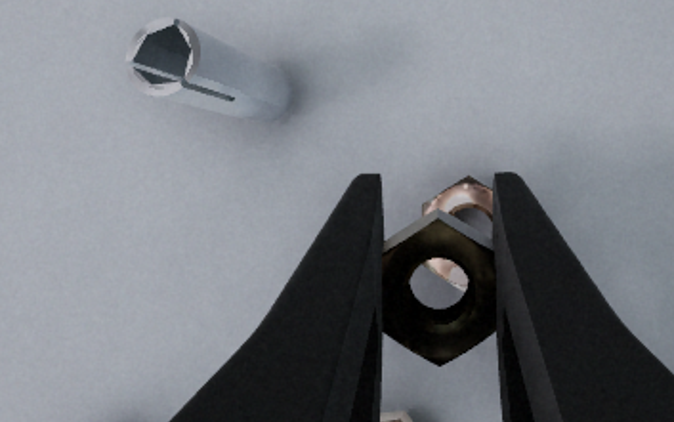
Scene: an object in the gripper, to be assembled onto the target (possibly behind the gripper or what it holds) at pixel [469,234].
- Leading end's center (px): (438, 275)
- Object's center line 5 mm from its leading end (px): (439, 287)
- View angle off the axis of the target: 5°
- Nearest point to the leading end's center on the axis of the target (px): (455, 245)
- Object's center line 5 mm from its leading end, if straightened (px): (434, 279)
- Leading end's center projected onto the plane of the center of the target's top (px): (455, 258)

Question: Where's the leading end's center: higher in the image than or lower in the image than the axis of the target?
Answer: Lower

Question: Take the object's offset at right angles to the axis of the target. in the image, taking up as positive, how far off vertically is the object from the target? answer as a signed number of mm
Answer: -3.6 mm

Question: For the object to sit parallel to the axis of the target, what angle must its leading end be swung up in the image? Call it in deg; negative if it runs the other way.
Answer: -11

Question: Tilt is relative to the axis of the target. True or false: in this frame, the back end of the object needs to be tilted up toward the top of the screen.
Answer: True

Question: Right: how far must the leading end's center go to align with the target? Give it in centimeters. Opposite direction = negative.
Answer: +0.23
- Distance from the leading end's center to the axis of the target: 0.43 cm
